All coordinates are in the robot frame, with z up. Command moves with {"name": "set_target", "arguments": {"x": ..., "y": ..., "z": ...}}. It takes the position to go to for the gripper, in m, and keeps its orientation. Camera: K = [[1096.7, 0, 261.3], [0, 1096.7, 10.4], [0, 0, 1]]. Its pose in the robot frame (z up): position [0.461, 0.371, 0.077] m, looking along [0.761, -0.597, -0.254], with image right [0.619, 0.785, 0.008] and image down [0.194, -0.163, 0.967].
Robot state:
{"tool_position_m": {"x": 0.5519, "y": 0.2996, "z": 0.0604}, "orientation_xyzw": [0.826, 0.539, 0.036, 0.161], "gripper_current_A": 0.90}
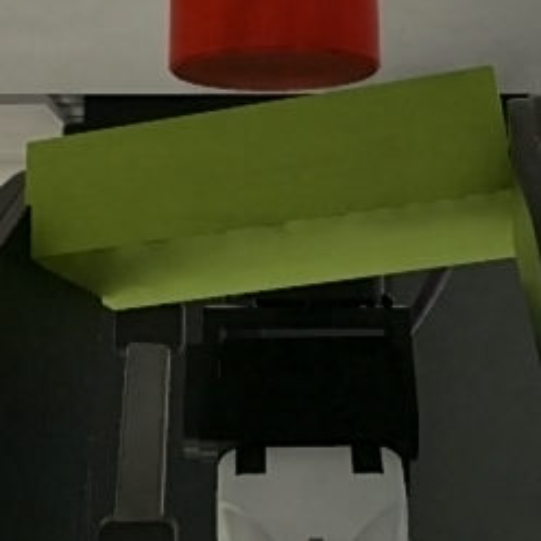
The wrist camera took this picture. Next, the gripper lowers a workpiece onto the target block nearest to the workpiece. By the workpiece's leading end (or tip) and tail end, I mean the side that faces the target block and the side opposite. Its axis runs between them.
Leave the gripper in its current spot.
{"name": "set_target", "arguments": {"x": 0.5519, "y": 0.2996, "z": 0.0604}}
